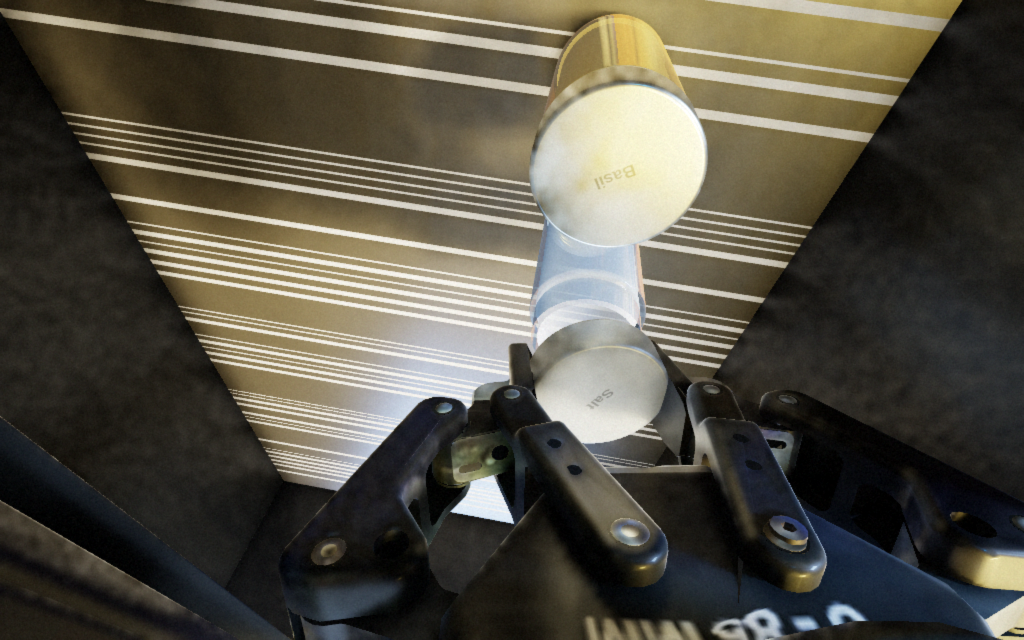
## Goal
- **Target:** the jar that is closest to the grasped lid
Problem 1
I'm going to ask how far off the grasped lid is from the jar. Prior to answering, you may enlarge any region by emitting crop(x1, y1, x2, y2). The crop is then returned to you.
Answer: crop(490, 220, 710, 440)
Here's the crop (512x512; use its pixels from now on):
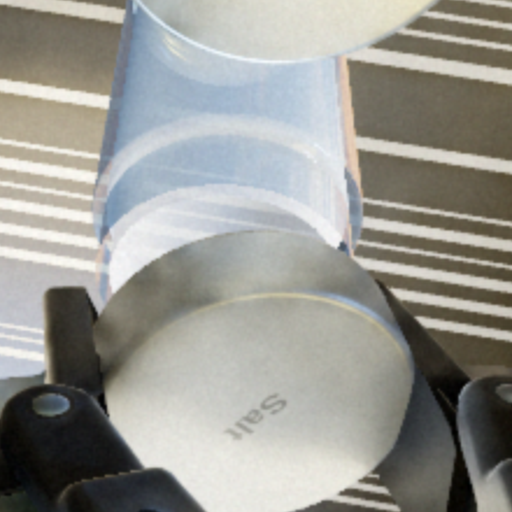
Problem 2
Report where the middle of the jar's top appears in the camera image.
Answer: (224, 231)
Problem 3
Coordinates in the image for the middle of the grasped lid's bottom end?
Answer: (237, 352)
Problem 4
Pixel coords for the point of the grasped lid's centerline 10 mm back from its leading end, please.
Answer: (251, 400)
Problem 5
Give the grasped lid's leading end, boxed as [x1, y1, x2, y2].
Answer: [86, 228, 388, 457]
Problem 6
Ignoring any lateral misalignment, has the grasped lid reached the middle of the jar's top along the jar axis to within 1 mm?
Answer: No
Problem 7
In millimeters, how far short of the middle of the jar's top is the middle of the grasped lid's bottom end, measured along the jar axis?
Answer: 23 mm
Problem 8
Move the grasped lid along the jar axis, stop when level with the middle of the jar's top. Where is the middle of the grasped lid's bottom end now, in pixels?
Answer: (239, 245)
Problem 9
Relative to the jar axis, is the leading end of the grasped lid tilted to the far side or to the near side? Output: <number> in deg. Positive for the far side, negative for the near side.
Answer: 8
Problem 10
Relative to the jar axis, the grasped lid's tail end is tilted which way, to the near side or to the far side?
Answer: Near side
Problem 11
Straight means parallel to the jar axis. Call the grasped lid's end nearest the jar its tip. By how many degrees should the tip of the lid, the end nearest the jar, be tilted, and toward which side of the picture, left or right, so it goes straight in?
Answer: 11° to the right
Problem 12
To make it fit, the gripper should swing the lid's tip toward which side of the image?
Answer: Right
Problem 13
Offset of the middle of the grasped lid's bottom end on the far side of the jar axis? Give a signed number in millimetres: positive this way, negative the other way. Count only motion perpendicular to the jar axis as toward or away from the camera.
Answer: 3
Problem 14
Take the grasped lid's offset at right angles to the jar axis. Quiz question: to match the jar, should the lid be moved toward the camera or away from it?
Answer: Toward it
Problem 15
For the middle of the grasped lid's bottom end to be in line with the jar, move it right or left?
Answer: Left
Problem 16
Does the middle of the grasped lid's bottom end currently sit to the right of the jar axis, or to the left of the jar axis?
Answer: Right
